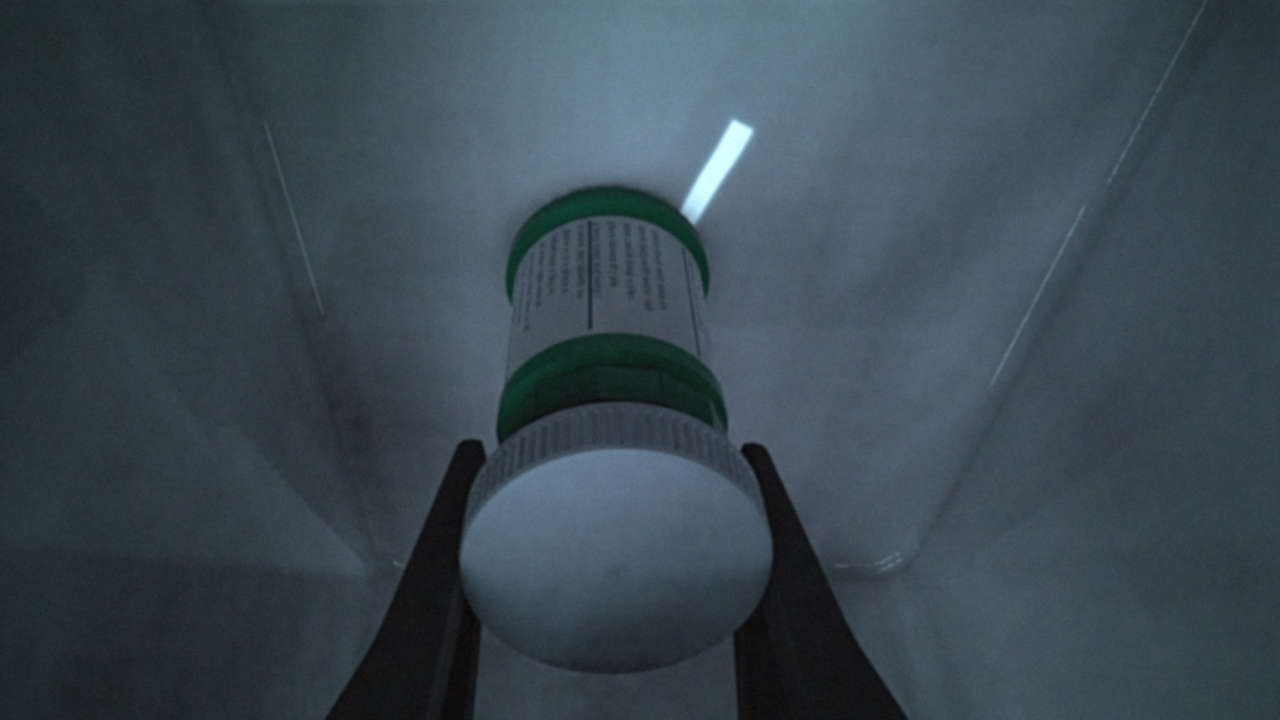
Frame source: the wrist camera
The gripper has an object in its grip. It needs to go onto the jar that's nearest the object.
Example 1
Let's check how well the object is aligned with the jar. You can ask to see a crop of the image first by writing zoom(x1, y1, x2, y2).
zoom(390, 290, 820, 720)
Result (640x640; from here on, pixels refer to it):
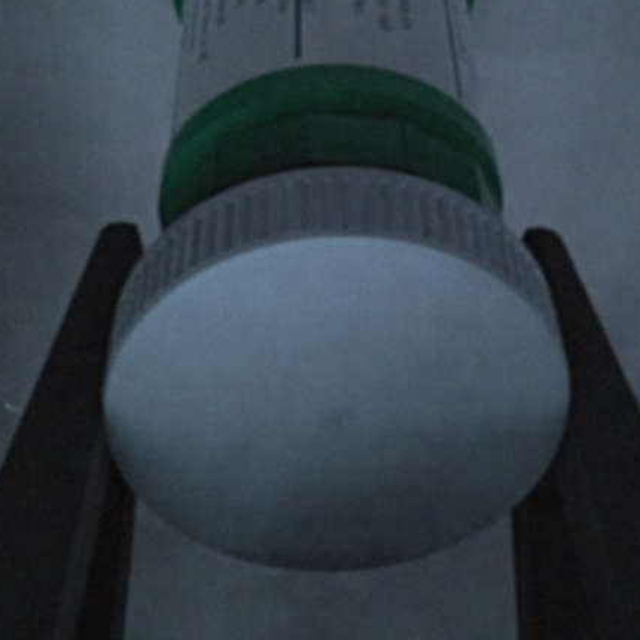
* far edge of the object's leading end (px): x=341, y=499

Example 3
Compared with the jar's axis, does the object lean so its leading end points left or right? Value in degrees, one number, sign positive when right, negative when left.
-0.4

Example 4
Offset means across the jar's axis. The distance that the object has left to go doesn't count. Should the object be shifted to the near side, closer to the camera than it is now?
No

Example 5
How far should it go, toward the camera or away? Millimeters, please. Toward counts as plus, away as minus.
-1.7 mm
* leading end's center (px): x=336, y=349
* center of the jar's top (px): x=333, y=280
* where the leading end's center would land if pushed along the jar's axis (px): x=333, y=270
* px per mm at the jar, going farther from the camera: 6.1

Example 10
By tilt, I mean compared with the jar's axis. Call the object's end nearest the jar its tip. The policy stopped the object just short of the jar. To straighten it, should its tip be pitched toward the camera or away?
Its tip should be pitched toward the camera.

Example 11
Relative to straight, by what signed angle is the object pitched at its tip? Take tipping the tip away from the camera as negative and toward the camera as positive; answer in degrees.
-13.3°
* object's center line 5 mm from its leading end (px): x=337, y=387
